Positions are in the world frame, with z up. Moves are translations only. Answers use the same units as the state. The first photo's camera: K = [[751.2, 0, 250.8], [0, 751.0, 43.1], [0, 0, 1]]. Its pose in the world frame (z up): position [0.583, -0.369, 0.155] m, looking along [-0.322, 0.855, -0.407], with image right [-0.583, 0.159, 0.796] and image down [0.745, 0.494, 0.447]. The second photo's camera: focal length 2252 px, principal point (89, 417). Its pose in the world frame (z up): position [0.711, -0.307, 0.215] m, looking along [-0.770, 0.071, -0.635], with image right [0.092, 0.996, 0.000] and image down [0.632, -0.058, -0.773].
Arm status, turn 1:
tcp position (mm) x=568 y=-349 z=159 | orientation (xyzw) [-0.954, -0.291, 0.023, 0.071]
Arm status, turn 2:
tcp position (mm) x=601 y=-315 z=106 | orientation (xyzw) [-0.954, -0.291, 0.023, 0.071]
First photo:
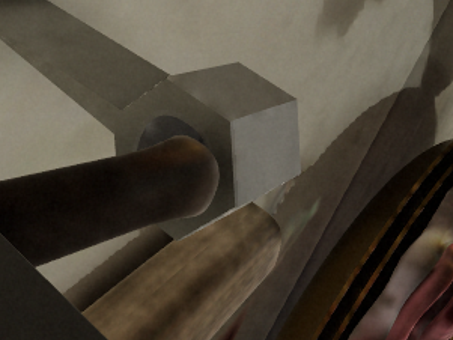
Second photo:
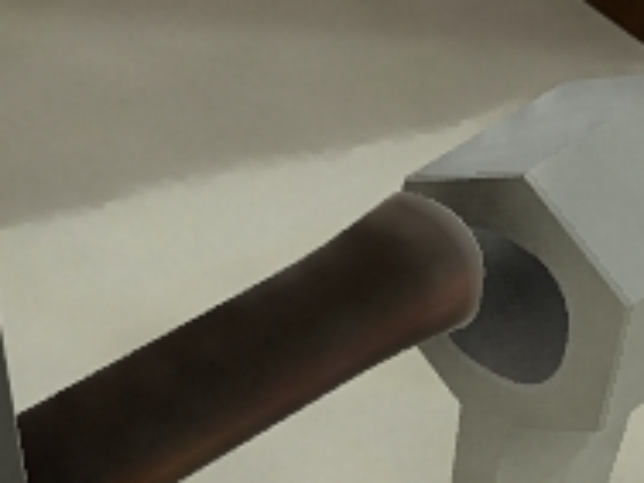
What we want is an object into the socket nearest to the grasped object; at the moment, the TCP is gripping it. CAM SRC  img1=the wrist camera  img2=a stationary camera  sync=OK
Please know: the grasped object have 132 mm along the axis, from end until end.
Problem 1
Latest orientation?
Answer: [-0.954, -0.291, 0.023, 0.071]
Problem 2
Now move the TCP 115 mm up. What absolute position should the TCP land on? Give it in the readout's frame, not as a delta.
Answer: x=601 y=-315 z=221
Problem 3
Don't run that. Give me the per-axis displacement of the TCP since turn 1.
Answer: x=33 y=34 z=-53
